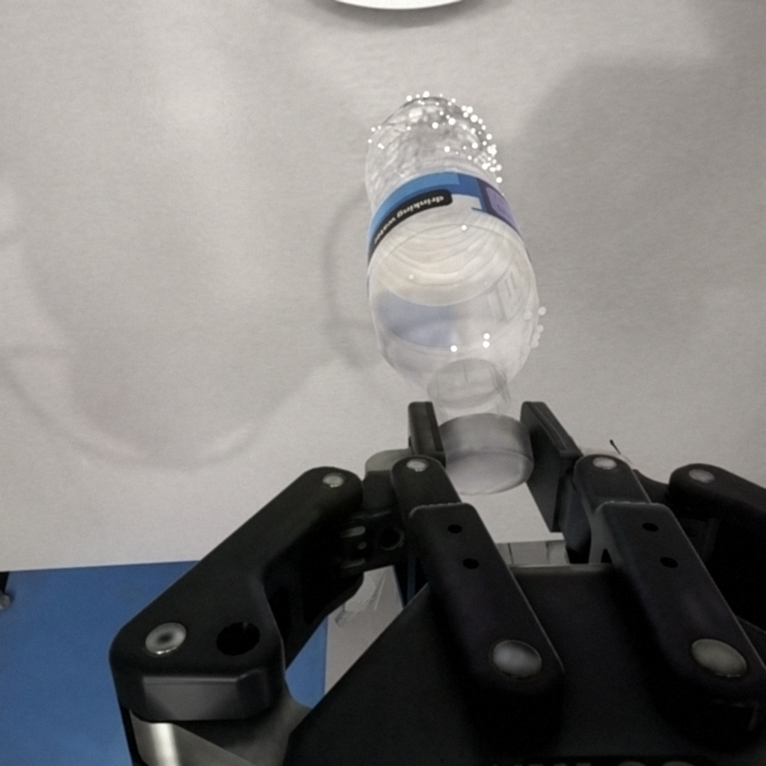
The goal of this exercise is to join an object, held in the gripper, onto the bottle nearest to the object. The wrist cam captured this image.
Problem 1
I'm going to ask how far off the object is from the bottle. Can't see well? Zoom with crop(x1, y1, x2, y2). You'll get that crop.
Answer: crop(440, 370, 580, 510)
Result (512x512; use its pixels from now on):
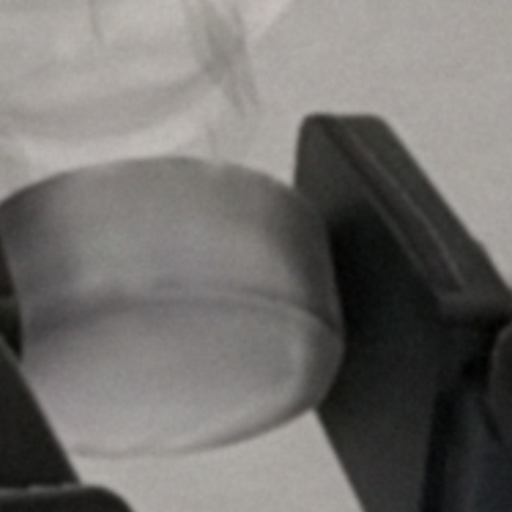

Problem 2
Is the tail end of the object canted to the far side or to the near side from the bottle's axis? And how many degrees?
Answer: Far side, 10.7°

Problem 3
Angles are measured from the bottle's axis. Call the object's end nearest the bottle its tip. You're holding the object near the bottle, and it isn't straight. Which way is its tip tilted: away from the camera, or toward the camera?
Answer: toward

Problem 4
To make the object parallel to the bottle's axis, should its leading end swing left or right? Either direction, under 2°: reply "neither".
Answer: Left

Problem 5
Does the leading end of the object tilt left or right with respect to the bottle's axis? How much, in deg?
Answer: Right, 2.4°

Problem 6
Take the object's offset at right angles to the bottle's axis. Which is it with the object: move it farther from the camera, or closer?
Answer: Move it closer to the camera, 4.5 mm.

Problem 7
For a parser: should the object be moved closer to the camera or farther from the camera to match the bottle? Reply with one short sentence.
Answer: It should be moved closer to the camera.
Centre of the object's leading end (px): (137, 249)
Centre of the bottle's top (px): (113, 143)
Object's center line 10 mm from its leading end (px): (151, 361)
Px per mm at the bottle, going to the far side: 8.4
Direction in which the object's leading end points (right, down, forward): [-0.02, -0.81, 0.58]
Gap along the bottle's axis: 7.8 mm
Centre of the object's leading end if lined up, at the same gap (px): (125, 214)
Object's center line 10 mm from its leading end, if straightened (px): (154, 348)
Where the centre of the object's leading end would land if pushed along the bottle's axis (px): (124, 178)
